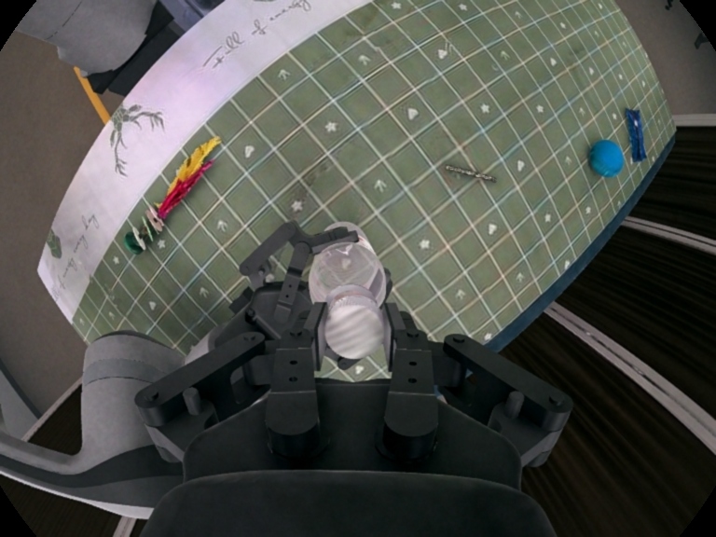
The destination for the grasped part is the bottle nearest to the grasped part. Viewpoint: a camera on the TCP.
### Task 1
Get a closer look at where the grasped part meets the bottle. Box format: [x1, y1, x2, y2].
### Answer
[290, 230, 420, 360]
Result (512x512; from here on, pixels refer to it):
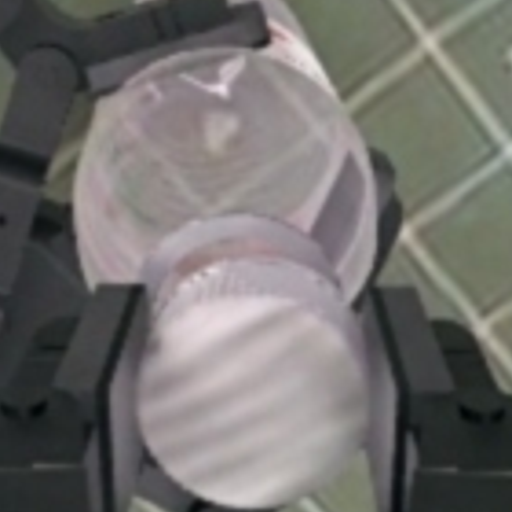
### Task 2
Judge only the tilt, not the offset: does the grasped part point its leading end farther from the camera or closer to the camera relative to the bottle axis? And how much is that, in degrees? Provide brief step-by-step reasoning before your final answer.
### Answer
Leading end at [255, 361]
10 mm back along its center line: [254, 388]
If it were straight, that would be at [260, 395]
The difference has a component of 6.6 px closer to the camera
At about 6.58 px/mm, that's 6.6 / 6.58 = 1.0 mm
Its back end leans asin(1.0 / 10) = 6° that way, so its leading end points farther from the camera
=> 6° farther
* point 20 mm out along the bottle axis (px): [244, 377]
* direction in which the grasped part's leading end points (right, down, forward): [0.01, -0.19, 0.98]
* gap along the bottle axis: 14.9 mm
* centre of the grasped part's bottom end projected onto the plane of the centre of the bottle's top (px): [249, 318]
